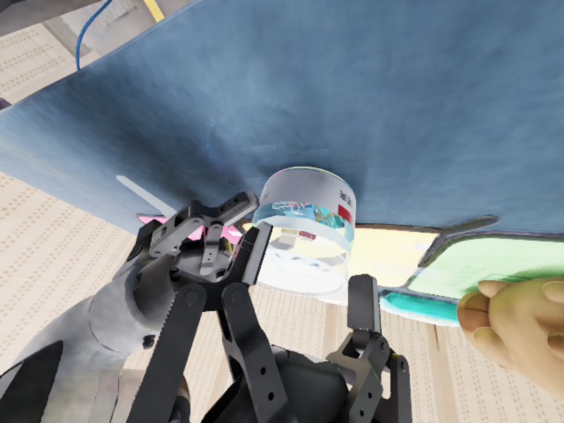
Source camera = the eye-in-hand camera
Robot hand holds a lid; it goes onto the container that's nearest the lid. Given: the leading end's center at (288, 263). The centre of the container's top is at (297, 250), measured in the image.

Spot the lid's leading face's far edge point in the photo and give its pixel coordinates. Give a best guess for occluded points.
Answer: (285, 280)

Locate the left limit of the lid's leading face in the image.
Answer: (234, 251)

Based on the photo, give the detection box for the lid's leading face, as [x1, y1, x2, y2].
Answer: [234, 231, 348, 283]

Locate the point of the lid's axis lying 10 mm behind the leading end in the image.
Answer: (286, 273)

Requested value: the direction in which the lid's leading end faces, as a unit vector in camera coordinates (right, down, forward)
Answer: [0.20, -0.77, 0.61]

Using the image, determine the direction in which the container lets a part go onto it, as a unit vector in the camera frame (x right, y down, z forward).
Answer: [0.23, -0.84, 0.50]

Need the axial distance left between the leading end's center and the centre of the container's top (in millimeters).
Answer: 15

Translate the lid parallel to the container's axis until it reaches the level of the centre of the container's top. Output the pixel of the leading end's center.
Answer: (291, 247)

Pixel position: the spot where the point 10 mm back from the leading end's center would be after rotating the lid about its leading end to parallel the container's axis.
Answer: (286, 274)

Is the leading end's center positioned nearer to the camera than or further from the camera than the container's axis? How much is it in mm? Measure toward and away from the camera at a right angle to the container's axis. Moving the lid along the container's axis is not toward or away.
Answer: Can't tell exactly from this view: probably between 13 mm nearer and 0 mm. A closer look or another angle would help.

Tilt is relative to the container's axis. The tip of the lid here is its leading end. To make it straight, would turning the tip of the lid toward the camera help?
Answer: Yes

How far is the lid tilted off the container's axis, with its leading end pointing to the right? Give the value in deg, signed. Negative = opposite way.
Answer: -2

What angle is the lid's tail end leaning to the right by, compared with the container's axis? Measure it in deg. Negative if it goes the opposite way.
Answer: 2

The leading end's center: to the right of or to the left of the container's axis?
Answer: Left
